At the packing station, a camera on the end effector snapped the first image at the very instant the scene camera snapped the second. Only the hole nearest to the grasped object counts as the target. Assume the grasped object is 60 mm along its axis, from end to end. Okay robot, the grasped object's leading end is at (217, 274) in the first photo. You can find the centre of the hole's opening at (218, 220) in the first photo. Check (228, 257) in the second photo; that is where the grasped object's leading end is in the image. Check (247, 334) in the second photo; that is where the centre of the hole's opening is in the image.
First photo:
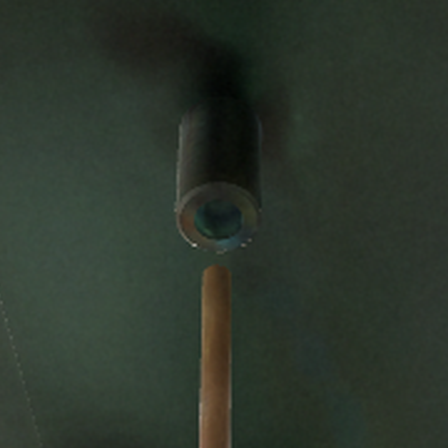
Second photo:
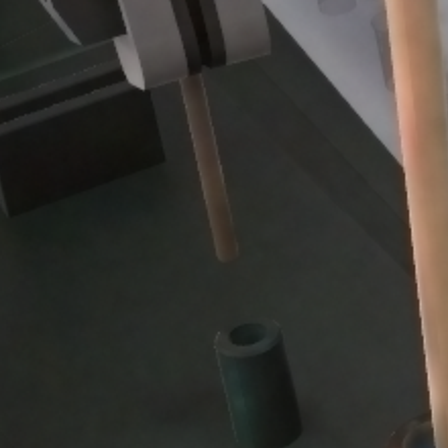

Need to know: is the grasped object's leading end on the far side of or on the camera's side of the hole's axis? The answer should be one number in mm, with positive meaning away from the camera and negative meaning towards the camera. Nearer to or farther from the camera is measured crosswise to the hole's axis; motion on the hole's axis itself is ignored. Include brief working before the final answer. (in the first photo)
The first photo: leading end at (217, 274), hole at (218, 220)
The second photo: leading end at (228, 257), hole at (247, 334)
Let g be the gap along the axis, d the offset away from the first photo's camera, and s the offset to the right in the first photo
s ≈ 0.0 mm
In the first photo it looks 4.7 mm out along the axis: 0.61 g + 0.79 d = 4.7
In the second photo it looks 9.1 mm out along the axis: 0.84 g - 0.54 d + 0.07 s = 9.1
Solving: g = 9.8 mm, d = -1.6 mm
Answer: -1.6
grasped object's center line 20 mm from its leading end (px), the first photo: (214, 432)
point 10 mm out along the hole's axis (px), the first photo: (216, 289)
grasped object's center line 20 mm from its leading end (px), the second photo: (197, 110)
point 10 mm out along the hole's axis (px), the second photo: (231, 262)
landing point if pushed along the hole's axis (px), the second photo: (244, 327)
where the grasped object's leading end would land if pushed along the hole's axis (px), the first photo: (218, 205)
